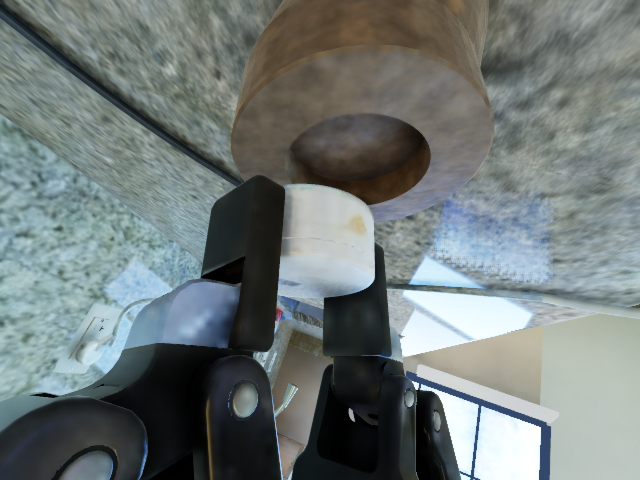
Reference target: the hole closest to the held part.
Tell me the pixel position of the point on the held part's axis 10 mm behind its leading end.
[305, 252]

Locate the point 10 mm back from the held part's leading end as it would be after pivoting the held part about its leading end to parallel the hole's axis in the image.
[305, 252]

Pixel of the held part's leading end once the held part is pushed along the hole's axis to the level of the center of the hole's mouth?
[309, 183]

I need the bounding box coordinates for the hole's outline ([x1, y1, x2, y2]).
[285, 113, 430, 206]

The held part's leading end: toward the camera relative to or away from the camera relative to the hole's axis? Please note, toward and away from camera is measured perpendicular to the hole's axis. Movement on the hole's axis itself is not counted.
away

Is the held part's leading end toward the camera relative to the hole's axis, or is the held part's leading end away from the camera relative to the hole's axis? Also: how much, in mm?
7 mm away

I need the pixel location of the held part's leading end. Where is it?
[307, 222]

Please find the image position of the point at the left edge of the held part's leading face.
[242, 222]

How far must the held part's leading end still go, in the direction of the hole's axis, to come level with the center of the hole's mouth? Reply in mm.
15 mm

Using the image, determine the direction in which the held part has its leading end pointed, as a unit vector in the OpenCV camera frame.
[0.03, -0.90, 0.43]

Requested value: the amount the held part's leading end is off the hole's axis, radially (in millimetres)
16
